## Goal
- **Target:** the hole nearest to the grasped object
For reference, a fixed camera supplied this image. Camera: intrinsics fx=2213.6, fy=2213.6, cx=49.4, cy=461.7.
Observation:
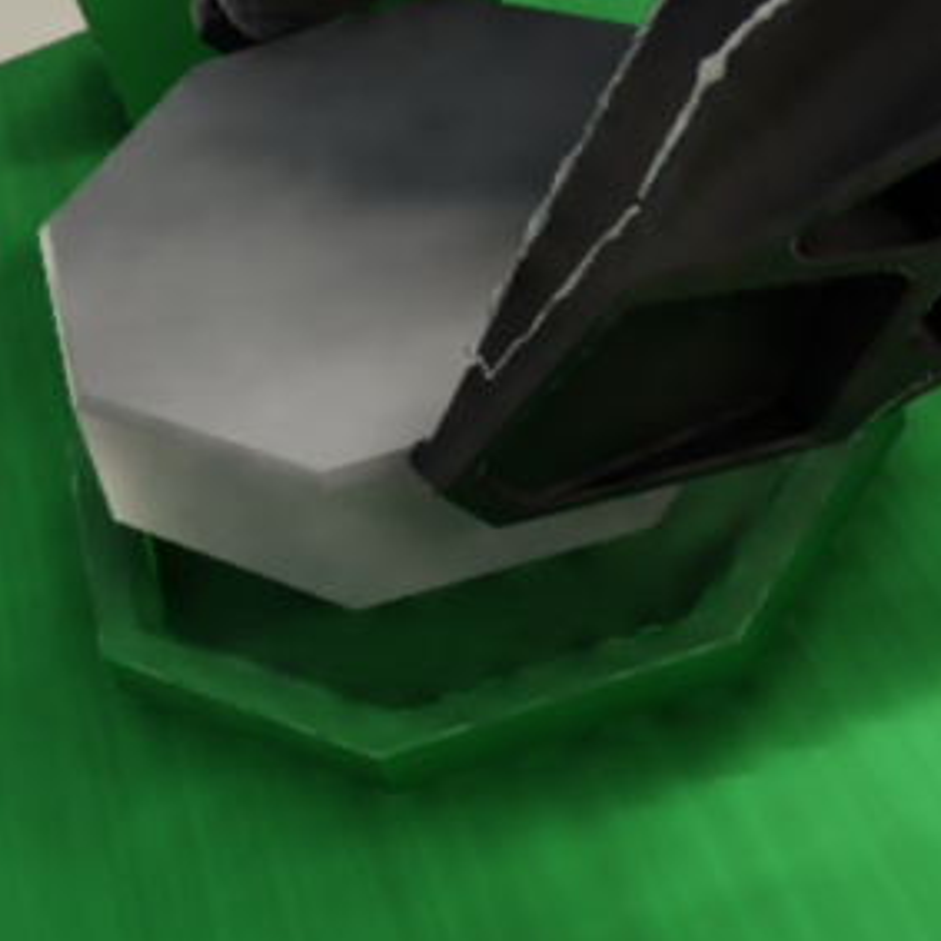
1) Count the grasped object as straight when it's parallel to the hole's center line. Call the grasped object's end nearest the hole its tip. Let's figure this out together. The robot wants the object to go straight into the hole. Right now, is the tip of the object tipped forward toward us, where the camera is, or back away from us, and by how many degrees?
Back away from us, 2.2 degrees.
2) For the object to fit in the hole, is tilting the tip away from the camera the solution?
No
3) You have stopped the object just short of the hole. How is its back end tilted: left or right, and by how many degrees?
Right, 5.1°
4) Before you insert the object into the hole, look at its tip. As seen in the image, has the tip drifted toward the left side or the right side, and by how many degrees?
The left side, 5.1 degrees
